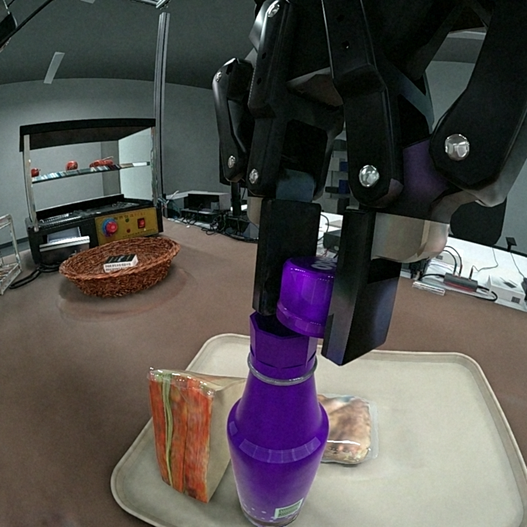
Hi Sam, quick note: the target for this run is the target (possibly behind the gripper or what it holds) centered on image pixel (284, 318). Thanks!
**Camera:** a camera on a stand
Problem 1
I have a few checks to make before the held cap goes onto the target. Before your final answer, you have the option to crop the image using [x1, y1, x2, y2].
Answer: [170, 160, 410, 400]
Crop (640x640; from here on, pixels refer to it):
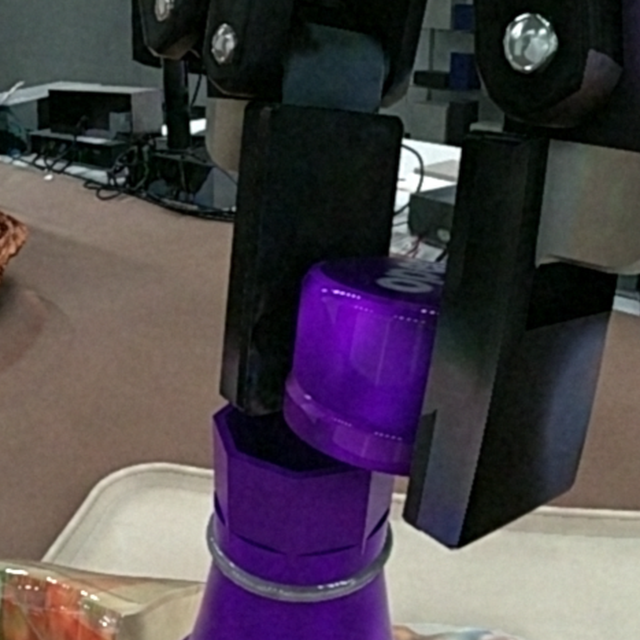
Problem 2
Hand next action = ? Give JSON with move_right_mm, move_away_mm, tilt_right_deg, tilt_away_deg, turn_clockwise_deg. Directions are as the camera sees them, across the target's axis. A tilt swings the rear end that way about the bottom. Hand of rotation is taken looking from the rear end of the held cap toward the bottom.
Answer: {"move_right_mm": -12.0, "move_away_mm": 3.5, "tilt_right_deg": -3, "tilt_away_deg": -8, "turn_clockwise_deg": 0}
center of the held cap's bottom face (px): (404, 420)
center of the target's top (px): (306, 423)
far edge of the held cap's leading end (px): (399, 378)
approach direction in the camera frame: [0.00, 0.94, 0.35]
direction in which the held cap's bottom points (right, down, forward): [-0.09, 0.97, 0.22]
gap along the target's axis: 3.7 mm
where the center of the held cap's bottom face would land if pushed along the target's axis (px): (400, 446)
